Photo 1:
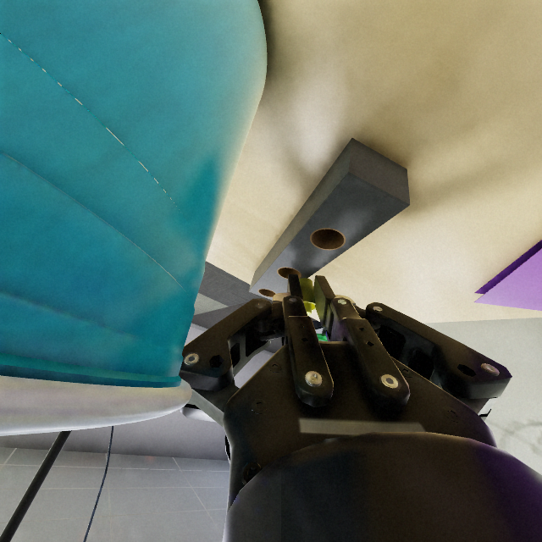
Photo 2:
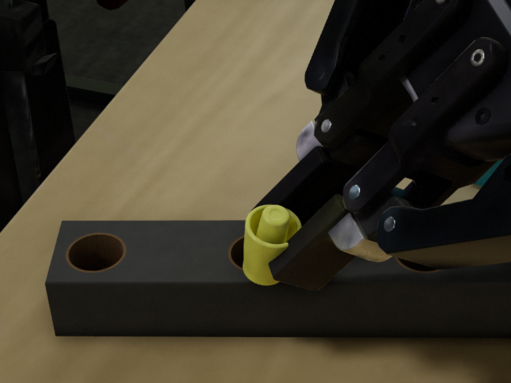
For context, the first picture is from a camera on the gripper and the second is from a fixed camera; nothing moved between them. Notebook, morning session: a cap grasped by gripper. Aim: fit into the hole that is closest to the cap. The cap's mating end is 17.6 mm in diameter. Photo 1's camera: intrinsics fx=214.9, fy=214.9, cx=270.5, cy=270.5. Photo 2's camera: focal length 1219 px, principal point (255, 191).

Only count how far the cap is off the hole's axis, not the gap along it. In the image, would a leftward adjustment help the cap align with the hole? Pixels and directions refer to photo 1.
Yes
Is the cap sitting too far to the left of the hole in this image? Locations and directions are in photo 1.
No
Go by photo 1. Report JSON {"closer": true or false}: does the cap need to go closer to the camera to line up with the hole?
{"closer": true}
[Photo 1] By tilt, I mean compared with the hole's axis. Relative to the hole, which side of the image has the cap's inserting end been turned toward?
Left
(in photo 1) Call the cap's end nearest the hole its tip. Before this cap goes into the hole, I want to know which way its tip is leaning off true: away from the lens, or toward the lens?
Away from the lens
